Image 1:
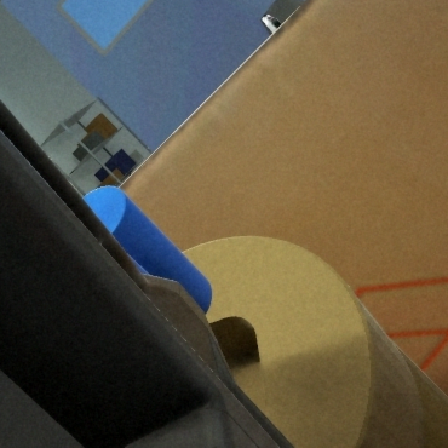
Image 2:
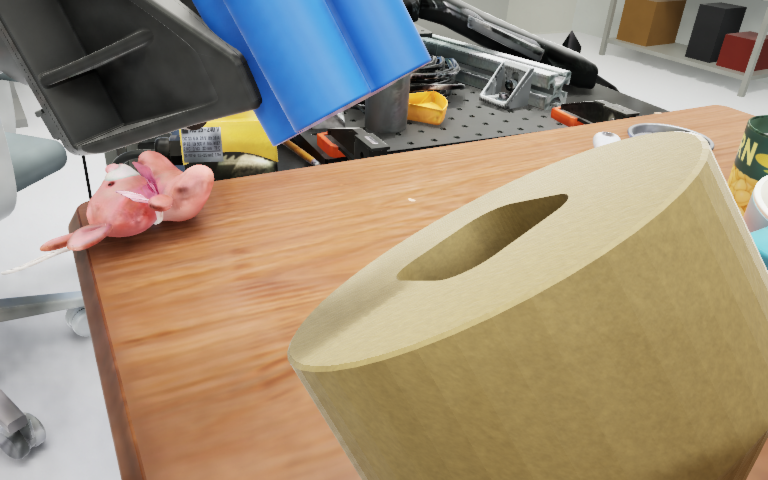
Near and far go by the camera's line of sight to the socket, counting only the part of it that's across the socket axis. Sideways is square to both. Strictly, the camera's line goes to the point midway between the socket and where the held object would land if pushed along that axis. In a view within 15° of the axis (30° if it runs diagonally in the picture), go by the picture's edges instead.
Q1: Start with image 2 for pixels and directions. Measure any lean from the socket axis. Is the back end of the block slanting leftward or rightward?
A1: It slants rightward.

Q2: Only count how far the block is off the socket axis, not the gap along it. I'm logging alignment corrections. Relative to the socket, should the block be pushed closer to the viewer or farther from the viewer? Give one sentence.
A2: It should be pushed closer to the viewer.

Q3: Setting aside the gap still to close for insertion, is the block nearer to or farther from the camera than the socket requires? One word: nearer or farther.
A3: farther

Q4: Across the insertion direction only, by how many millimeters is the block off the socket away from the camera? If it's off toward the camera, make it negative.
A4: +4.8 mm

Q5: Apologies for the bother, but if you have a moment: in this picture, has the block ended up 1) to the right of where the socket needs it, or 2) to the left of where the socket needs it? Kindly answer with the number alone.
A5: 2

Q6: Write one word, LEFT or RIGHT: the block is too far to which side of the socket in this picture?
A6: LEFT

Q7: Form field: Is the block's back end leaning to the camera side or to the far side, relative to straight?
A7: The back end leans 2° to the camera side.

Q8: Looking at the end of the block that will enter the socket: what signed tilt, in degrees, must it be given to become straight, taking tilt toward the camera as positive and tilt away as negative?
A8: 2°
